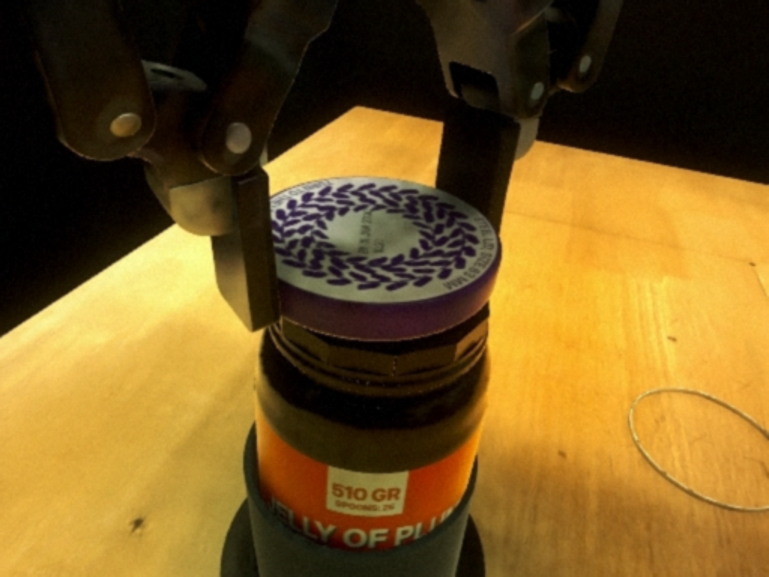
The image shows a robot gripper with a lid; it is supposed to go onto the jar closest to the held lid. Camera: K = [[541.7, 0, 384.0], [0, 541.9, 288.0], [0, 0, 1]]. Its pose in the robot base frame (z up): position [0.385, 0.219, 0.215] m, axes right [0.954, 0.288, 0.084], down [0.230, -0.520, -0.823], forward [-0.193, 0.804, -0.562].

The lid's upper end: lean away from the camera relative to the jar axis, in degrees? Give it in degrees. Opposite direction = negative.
-1

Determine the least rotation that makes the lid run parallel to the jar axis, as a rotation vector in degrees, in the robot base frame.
[-1, 1, 0]

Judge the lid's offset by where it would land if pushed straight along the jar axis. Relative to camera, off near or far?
Far

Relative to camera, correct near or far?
Near

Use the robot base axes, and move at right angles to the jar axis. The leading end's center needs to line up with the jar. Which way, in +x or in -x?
+x

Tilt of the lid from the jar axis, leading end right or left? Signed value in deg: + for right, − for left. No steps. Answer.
1

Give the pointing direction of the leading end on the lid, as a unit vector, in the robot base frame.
[0.01, 0.02, -1.00]

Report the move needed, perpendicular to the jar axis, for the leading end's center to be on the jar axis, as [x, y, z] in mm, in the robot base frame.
[3.5, -0.3, 0.0]

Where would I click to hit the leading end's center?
(371, 261)

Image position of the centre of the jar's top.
(382, 281)

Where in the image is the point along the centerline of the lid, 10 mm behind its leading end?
(373, 228)

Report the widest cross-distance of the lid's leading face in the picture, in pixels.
250 px

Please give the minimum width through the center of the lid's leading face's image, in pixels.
137 px

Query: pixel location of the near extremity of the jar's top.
(376, 354)

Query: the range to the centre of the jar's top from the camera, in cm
14.7 cm

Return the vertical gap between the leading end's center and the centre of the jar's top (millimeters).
5 mm

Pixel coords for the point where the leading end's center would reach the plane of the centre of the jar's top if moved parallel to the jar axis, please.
(370, 277)

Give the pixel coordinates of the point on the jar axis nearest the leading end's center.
(383, 264)

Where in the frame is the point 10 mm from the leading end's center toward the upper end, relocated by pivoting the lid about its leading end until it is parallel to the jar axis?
(374, 227)
